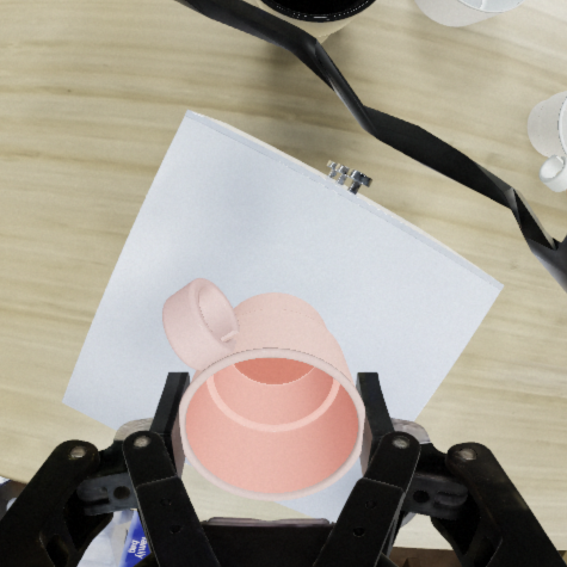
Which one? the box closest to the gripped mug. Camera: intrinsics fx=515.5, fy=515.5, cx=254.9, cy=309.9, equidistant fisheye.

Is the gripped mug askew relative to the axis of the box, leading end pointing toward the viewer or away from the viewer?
toward
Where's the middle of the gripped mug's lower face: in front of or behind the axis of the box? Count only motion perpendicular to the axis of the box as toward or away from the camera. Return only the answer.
in front
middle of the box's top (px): (272, 349)
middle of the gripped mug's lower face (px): (274, 341)
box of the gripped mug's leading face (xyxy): [221, 291, 327, 386]
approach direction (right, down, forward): [0.05, -0.32, 0.95]
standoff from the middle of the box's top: 16.0 mm
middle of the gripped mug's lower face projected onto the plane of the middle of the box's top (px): (274, 328)
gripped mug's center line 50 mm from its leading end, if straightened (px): (272, 394)
